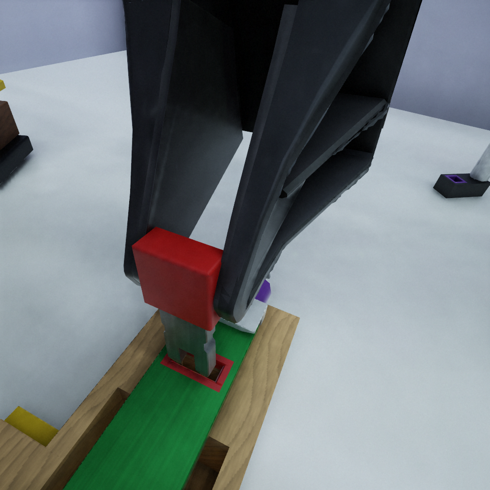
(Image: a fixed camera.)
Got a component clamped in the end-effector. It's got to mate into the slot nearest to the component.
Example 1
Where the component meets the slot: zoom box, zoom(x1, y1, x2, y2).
zoom(80, 230, 290, 440)
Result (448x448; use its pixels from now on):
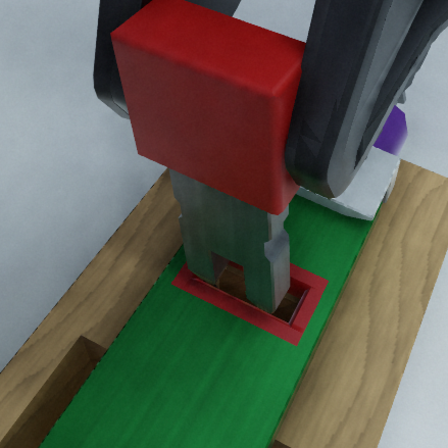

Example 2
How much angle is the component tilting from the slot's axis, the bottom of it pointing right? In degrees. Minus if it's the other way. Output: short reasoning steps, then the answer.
Bottom at [239, 290]
50 mm back along its center line: [214, 51]
If it were straight, that would be at [238, 69]
The difference has a component of 24.7 px left
At about 9.13 px/mm, that's 24.7 / 9.13 = 2.7 mm
Its rear end leans asin(2.7 / 50) = 3° that way, so its bottom points right
=> 3

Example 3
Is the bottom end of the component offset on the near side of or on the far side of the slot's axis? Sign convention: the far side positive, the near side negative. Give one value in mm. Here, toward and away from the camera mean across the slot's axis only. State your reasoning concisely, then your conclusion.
Bottom at [239, 290], slot at [251, 282]
Gap along the axis ≈ 2.6 mm
Pushed straight in, it lands at [240, 297]
Its miss has a component of 14.9 px to the near side
Scale that way ≈ 5.83 px/mm
Offset = 14.9 / 5.83 = 2.6 mm
=> -2.6

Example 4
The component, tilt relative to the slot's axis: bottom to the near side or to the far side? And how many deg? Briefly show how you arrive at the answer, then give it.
If it were straight, the component would be seen about 27° from end-on
It's seen about 31° from end-on
Its rear end leans 31 - 27 = 4° to the far side, so its bottom points to the near side
=> near side, 4°

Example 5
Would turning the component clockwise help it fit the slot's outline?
No.

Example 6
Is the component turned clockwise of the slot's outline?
Yes.

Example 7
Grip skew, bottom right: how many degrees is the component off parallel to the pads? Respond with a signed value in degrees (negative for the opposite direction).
0

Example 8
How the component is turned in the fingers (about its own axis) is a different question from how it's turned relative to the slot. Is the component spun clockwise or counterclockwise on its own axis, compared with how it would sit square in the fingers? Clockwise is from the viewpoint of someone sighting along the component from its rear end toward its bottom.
clockwise
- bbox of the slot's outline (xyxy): [194, 244, 307, 323]
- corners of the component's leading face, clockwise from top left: [208, 263], [284, 300], [273, 318], [196, 280]
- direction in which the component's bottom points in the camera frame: [-0.05, 0.78, 0.62]
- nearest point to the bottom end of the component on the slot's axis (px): [251, 274]
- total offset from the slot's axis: 3.1 mm
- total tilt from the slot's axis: 5°
